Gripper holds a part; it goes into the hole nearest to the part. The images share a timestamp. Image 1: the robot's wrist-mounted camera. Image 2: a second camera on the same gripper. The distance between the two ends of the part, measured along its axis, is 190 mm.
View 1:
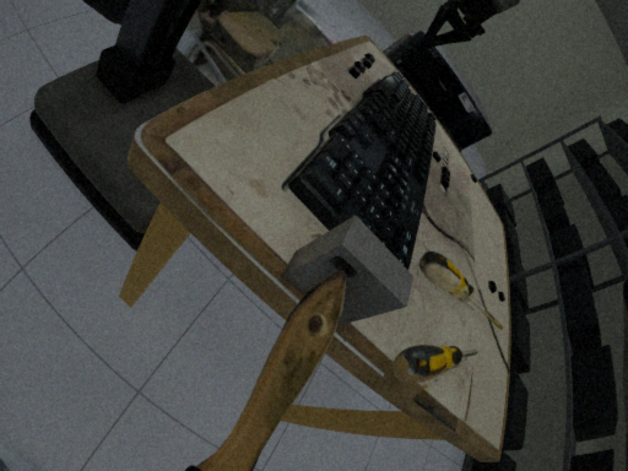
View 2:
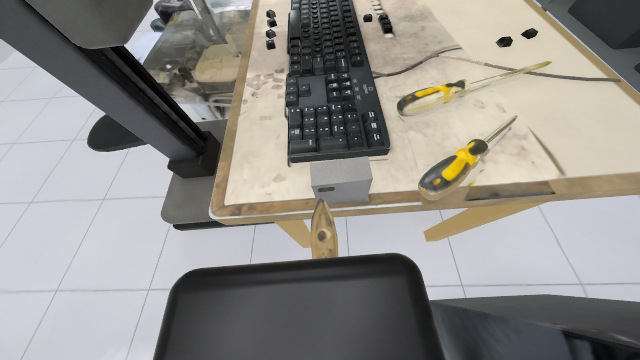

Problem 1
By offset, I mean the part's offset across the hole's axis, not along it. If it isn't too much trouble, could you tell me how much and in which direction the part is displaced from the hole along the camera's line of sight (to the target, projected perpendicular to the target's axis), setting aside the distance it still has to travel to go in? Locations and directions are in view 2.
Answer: 9 mm toward the camera
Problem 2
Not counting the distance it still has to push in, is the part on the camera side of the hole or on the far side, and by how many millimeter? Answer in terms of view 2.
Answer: On the camera side, 9 mm.
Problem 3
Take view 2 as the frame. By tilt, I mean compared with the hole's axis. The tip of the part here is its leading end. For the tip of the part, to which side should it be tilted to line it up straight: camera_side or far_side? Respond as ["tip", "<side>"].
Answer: ["tip", "far_side"]
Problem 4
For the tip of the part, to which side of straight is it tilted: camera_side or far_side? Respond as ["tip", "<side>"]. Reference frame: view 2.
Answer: ["tip", "camera_side"]
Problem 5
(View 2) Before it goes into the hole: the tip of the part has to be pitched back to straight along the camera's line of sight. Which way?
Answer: Away from the lens
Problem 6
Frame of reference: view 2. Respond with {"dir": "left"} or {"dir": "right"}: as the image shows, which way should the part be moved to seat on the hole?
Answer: {"dir": "right"}
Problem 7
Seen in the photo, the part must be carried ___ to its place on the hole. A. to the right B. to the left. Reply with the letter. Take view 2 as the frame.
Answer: A
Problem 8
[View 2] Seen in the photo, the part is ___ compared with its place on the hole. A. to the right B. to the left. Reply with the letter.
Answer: B
